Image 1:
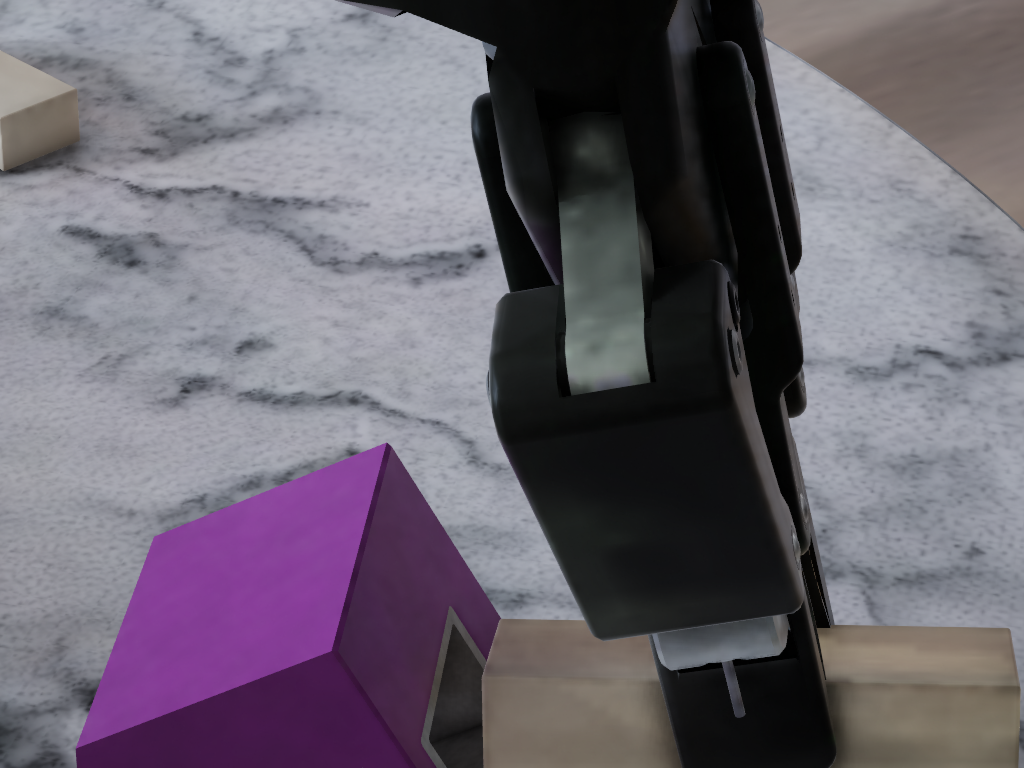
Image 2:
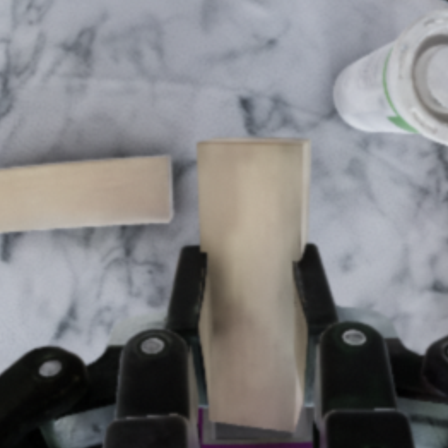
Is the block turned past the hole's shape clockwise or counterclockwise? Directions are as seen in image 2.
clockwise
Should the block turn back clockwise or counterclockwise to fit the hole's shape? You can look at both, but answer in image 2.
counterclockwise
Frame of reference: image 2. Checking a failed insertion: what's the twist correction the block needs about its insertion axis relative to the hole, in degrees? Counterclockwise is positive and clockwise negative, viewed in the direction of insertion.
16°
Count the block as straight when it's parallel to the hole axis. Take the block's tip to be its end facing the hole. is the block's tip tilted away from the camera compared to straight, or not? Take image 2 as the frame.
no
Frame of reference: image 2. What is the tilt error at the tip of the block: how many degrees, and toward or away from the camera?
26° toward the camera
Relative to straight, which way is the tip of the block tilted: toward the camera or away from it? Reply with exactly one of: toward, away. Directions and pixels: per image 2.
toward
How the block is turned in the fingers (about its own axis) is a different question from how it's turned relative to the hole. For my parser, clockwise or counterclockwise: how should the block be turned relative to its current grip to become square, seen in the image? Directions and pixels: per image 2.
counterclockwise
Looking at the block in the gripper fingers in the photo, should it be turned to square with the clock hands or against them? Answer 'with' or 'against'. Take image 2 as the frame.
against
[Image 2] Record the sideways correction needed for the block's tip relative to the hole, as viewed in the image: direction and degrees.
Left, 3°
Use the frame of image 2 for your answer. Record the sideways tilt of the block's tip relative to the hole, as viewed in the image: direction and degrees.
Right, 3°
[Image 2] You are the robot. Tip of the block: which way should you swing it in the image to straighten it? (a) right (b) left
b
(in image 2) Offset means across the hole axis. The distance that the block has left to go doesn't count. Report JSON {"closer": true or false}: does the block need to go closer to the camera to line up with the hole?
{"closer": false}
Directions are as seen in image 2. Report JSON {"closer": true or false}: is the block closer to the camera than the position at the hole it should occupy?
{"closer": true}
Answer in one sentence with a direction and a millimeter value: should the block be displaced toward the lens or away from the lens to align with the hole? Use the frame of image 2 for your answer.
It should be displaced 3.7 mm away from the lens.
